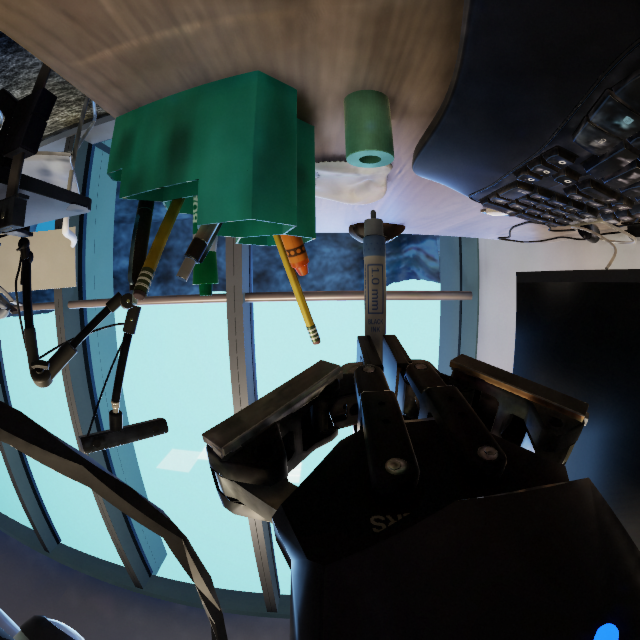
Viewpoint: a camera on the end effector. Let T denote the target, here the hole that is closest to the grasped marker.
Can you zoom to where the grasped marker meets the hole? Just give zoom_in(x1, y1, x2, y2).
zoom_in(280, 100, 490, 310)
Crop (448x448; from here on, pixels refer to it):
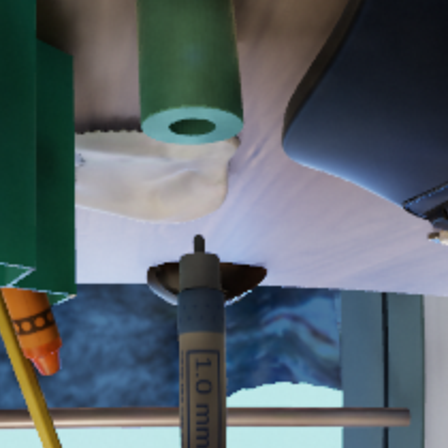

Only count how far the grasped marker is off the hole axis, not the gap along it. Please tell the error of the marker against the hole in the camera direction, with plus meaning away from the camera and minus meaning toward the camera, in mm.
-8.9 mm

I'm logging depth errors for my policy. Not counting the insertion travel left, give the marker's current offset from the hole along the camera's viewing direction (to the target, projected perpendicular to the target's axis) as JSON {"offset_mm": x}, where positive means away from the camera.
{"offset_mm": -8.9}

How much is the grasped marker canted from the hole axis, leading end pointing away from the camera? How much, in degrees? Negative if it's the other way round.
5
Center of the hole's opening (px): [192, 127]
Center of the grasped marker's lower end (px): [198, 234]
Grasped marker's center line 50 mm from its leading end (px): [202, 425]
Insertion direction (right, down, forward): [-0.02, -0.99, -0.11]
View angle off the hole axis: 68°
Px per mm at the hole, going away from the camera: 1.3
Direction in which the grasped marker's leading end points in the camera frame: [0.00, -1.00, -0.02]
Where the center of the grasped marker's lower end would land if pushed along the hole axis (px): [192, 115]
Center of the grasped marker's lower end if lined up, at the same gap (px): [197, 241]
